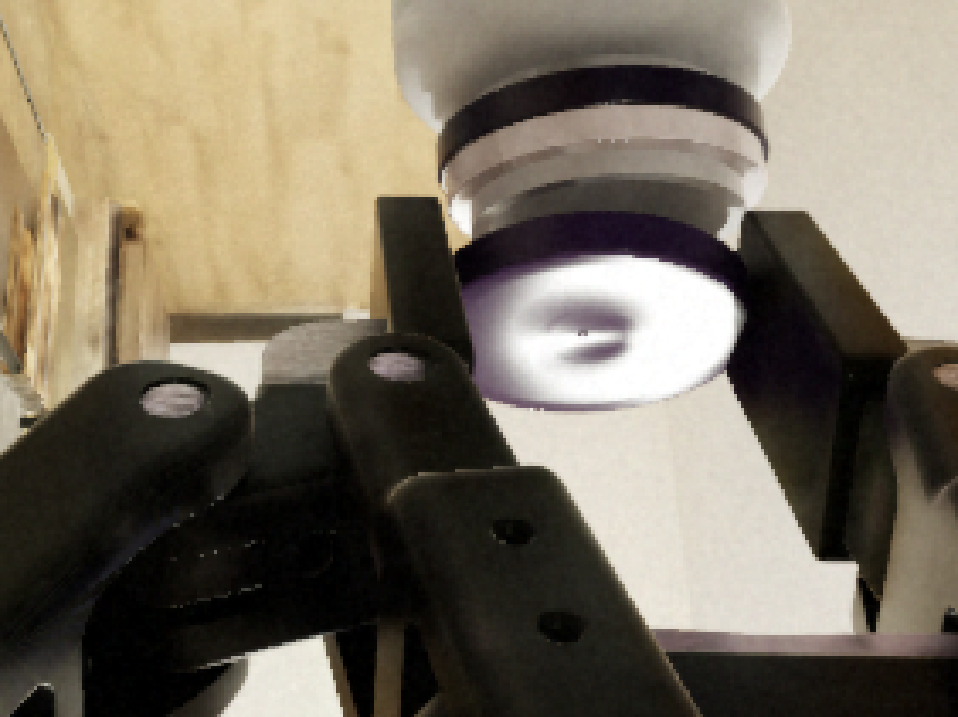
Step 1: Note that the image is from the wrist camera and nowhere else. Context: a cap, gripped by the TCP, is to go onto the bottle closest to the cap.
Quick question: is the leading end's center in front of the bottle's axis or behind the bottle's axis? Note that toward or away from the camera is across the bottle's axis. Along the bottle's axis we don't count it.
Behind

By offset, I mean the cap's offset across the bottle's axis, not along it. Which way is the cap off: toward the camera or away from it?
Away from the camera, 2.2 mm.

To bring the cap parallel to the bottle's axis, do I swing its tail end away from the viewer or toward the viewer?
Away

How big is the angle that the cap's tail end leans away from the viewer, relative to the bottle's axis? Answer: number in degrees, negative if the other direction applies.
-12
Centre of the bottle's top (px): (608, 228)
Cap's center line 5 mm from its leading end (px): (588, 340)
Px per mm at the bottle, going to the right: 8.6
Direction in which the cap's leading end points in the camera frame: [0.00, -0.77, 0.64]
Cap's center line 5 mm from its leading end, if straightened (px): (589, 343)
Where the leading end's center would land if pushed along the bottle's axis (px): (578, 237)
